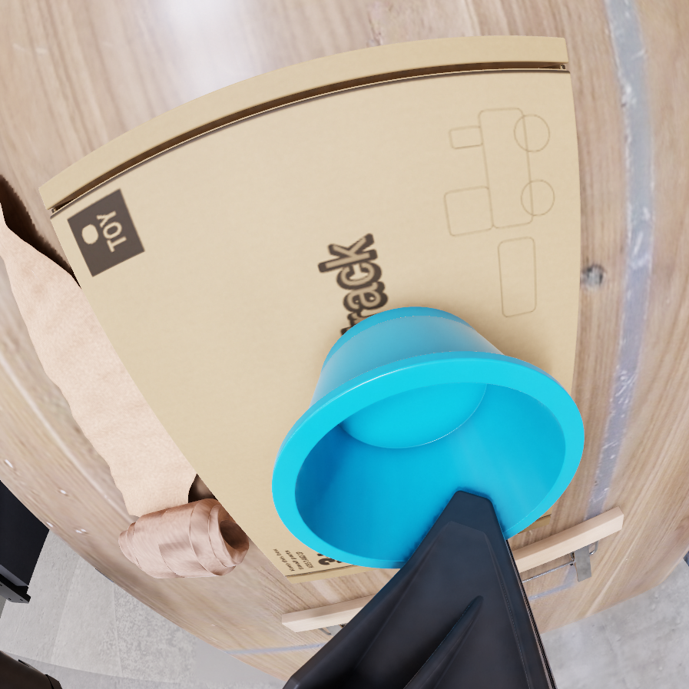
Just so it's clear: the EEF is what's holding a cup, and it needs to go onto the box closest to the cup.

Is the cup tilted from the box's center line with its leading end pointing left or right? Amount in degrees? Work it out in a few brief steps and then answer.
Leading end at [407, 385]
30 mm back along its center line: [426, 456]
If it were straight, that would be at [427, 455]
The difference has a component of 0.5 px left
At about 3.92 px/mm, that's 0.5 / 3.92 = 0.1 mm
Its back end leans asin(0.1 / 30) = 0° that way
Answer: 0°
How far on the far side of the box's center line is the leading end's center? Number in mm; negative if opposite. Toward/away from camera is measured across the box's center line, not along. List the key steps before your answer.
Leading end at [407, 385], box at [374, 416]
Gap along the axis ≈ 1.3 mm
Pushed straight on, it lands at [406, 383]
Its miss has a component of 25.6 px closer to the camera
Scale that way ≈ 2.42 px/mm
Offset = 25.6 / 2.42 = 10.6 mm
Answer: -10.6
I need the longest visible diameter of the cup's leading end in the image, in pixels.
174 px
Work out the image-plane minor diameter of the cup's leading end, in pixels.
137 px
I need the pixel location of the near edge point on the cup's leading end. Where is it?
[393, 308]
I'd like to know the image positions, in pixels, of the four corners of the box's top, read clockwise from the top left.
[46, 215], [571, 68], [552, 515], [284, 577]
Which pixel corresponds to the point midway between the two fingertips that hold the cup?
[479, 503]
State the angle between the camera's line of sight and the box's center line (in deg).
41°
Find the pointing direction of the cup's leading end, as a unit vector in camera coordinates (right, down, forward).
[-0.14, -0.62, 0.78]
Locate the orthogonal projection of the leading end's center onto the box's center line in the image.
[375, 418]
